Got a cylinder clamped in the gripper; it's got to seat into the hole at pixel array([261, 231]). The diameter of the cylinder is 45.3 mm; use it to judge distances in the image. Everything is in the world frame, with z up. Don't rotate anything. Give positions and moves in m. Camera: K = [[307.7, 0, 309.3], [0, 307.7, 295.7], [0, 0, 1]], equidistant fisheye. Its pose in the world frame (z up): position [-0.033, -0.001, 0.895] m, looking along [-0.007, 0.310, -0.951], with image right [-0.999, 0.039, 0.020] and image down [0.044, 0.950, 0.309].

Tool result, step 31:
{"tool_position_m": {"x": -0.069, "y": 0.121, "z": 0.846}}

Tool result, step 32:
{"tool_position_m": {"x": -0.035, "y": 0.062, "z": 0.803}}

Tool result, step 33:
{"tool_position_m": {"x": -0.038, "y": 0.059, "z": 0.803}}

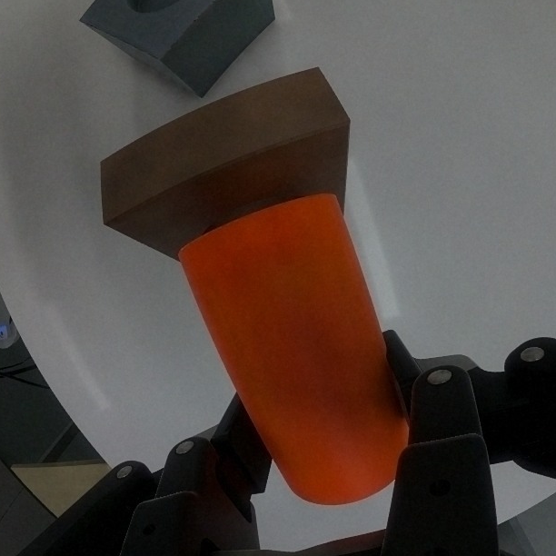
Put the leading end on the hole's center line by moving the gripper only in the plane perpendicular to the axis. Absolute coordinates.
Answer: {"x": -0.038, "y": 0.072, "z": 0.778}
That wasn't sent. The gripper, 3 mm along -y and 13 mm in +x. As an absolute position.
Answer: {"x": -0.025, "y": 0.056, "z": 0.803}
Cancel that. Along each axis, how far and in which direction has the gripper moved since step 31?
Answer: {"x": 0.031, "y": -0.062, "z": -0.043}
